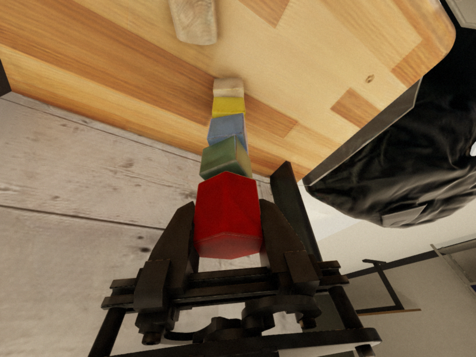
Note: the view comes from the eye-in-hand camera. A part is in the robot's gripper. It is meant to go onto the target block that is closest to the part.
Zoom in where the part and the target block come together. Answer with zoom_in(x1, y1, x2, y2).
zoom_in(140, 140, 280, 280)
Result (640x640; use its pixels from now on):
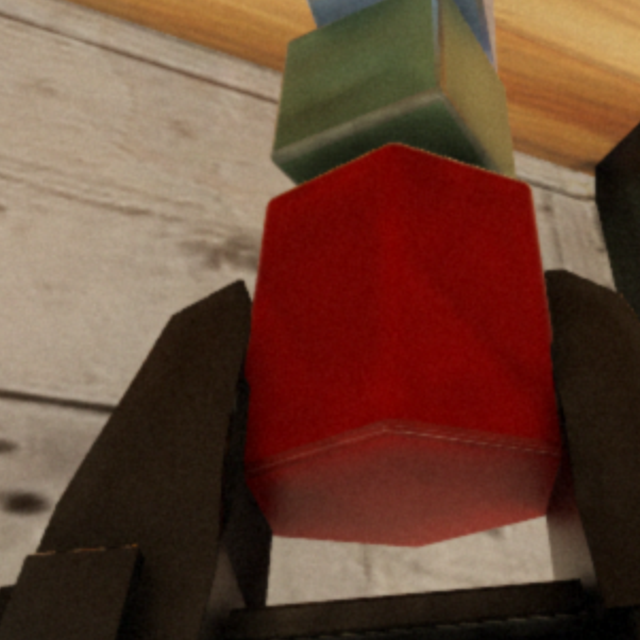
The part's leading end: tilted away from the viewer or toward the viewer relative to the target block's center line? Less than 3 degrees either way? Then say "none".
none
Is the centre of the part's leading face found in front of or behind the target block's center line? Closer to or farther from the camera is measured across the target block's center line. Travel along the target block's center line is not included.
Behind
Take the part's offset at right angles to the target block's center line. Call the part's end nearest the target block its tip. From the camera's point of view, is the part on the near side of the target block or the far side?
The far side.
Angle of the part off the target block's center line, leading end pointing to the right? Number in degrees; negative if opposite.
0
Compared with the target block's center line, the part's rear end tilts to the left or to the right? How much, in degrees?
0 degrees
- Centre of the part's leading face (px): (404, 233)
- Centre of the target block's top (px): (400, 184)
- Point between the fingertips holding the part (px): (401, 332)
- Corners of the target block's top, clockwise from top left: (265, 162), (444, 89), (522, 205), (365, 259)
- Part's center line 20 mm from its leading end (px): (409, 352)
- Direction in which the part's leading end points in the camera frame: [-0.07, -0.76, 0.65]
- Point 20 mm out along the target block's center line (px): (403, 293)
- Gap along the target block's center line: 7.5 mm
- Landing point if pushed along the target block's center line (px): (403, 196)
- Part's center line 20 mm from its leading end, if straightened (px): (408, 351)
